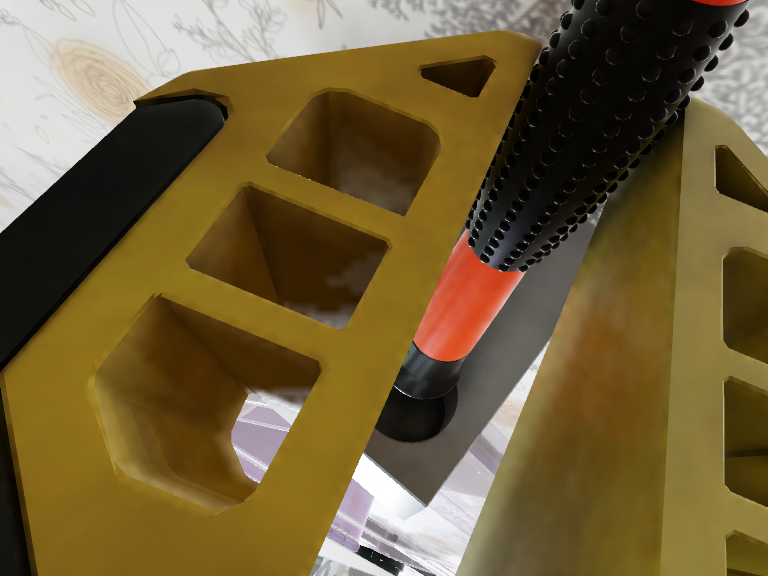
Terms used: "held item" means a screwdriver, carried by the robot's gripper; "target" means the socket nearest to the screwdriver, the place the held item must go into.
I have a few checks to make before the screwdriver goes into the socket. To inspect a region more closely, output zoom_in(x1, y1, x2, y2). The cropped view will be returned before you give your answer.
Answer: zoom_in(320, 190, 600, 470)
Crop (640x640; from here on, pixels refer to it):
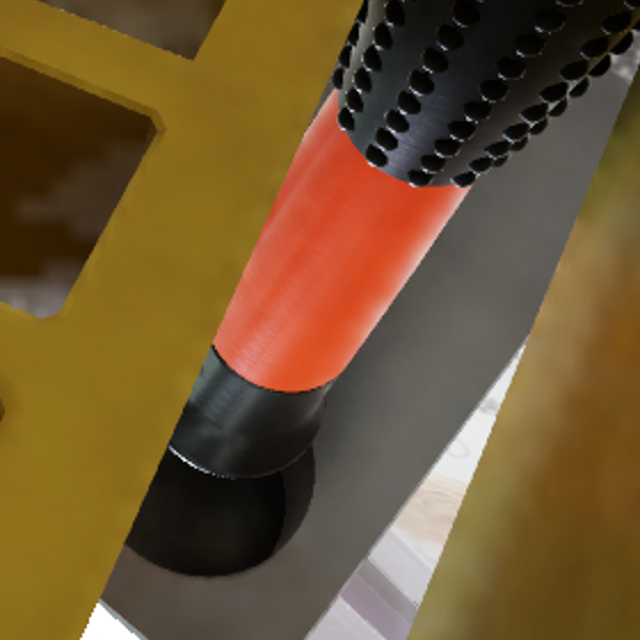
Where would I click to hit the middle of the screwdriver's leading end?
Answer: x=230, y=393
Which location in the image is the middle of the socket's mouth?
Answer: x=202, y=461
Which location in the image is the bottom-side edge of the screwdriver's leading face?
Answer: x=233, y=483
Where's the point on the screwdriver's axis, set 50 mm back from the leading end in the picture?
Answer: x=430, y=94
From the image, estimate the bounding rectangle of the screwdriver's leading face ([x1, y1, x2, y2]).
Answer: [140, 309, 319, 483]
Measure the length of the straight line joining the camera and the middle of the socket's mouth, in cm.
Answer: 13.2 cm
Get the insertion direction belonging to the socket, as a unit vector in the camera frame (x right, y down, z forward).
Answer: [-0.14, 0.41, 0.90]
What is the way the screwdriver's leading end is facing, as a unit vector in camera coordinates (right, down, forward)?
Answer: [-0.18, 0.44, 0.88]
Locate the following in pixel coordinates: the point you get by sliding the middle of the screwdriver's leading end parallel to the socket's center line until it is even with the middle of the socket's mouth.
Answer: x=227, y=398
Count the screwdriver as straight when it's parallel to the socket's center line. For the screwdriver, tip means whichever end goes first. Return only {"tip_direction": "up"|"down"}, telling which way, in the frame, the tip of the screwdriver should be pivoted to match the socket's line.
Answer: {"tip_direction": "up"}
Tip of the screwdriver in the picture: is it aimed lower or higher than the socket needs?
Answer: lower
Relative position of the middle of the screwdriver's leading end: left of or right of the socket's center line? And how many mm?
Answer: Right, 2 mm
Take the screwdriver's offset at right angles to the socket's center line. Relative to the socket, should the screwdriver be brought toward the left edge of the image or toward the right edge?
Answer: It should be brought toward the left edge.
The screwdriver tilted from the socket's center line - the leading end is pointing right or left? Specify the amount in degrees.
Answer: Left, 2°
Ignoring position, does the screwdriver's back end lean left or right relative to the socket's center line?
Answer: Right
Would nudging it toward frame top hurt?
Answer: Yes
